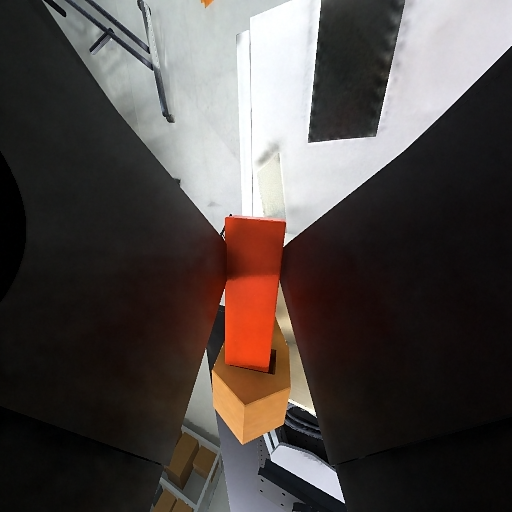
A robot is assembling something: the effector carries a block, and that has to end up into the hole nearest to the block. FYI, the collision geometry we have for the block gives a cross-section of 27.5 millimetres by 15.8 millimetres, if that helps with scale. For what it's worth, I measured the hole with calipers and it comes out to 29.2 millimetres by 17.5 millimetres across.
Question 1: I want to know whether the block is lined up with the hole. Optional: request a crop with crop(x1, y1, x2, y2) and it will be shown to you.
crop(170, 200, 360, 390)
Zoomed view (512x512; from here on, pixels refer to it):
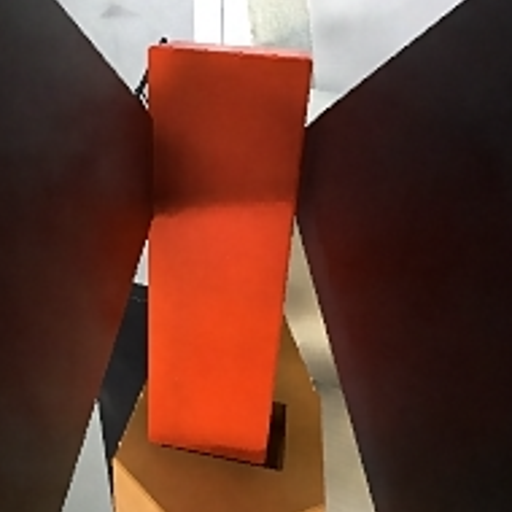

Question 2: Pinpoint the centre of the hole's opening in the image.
(226, 423)

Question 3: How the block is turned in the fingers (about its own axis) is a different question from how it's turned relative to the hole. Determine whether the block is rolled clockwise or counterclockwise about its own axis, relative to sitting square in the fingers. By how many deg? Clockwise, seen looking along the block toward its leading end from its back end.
10 degrees clockwise

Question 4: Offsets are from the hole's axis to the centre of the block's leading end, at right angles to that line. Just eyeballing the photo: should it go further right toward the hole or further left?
It should go further right.

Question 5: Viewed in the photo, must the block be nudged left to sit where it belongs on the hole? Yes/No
No

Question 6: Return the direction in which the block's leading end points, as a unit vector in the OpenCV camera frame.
[-0.06, 0.95, 0.32]

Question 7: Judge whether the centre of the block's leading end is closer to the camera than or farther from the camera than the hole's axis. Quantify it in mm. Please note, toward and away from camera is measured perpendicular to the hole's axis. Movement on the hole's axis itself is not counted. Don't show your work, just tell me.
0.7 mm closer

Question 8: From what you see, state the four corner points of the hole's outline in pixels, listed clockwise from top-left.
(179, 383), (286, 403), (283, 471), (158, 445)

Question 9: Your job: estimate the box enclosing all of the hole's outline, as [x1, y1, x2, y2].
[158, 383, 286, 471]

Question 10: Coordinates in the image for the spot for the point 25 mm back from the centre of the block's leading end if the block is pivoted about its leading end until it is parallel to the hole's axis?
(216, 342)

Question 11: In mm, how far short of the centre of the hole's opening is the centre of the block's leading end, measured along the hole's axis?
0.6 mm

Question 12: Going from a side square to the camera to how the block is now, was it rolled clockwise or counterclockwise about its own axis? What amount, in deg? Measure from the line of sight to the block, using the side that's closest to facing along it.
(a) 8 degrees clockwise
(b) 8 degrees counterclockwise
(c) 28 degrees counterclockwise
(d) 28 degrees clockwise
a

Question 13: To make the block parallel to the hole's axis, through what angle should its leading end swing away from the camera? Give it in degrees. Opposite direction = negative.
1

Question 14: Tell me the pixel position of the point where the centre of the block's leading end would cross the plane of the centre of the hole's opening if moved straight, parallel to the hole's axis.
(211, 424)

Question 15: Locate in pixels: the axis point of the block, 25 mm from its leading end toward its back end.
(216, 341)

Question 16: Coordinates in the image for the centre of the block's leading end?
(211, 423)
